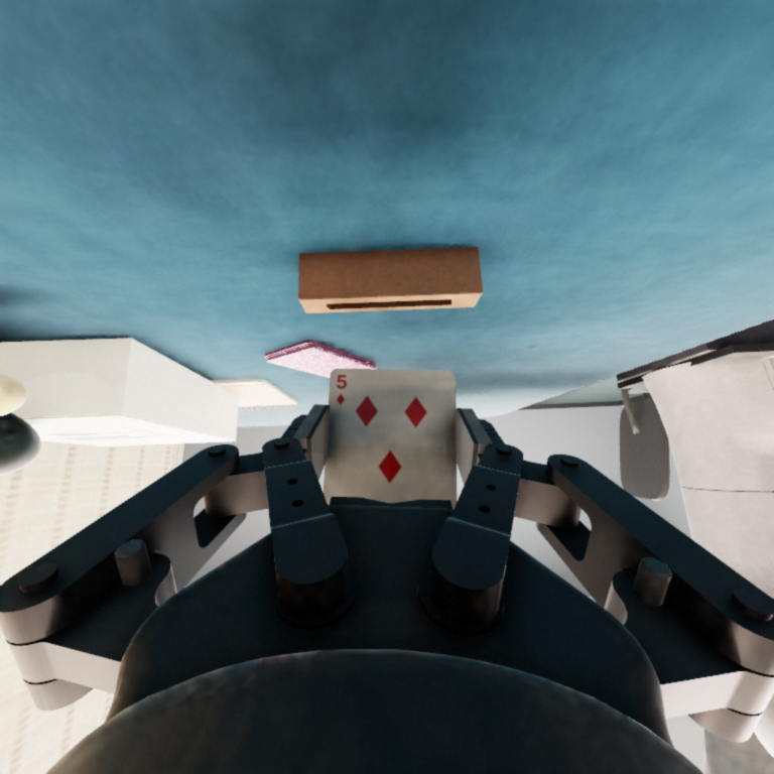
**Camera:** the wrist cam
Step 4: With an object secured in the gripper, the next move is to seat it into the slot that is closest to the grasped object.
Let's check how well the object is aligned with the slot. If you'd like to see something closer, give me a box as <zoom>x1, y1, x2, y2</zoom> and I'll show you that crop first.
<zoom>230, 280, 530, 580</zoom>
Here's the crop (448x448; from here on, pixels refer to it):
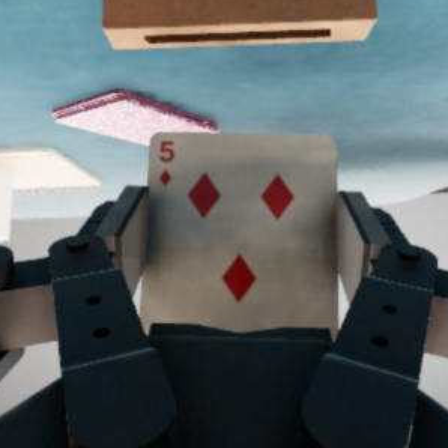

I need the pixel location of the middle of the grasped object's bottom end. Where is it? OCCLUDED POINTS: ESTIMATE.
(244, 134)

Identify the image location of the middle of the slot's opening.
(238, 36)

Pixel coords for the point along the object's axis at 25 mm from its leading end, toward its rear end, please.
(242, 214)

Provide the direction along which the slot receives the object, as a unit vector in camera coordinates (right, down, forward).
[-0.04, -0.98, 0.21]

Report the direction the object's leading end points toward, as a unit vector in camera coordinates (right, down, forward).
[0.03, -0.98, 0.20]

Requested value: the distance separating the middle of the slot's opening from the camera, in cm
16.3 cm

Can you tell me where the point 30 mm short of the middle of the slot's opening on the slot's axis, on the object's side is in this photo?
(243, 128)

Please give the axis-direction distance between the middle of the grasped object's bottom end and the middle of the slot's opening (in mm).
30.2

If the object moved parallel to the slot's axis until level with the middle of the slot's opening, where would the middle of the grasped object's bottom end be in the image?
(239, 44)

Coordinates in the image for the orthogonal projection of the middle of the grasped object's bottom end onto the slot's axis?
(243, 129)

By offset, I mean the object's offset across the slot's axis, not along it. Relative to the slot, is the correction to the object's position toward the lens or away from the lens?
Toward the lens

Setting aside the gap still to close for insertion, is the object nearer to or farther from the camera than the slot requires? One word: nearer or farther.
farther

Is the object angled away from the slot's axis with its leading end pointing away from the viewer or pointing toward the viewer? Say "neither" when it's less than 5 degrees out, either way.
neither

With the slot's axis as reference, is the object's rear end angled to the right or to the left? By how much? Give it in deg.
4 degrees left

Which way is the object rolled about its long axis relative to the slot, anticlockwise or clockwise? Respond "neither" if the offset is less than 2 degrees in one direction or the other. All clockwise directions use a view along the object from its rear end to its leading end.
neither

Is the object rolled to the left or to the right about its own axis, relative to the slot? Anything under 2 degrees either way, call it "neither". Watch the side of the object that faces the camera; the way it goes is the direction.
neither
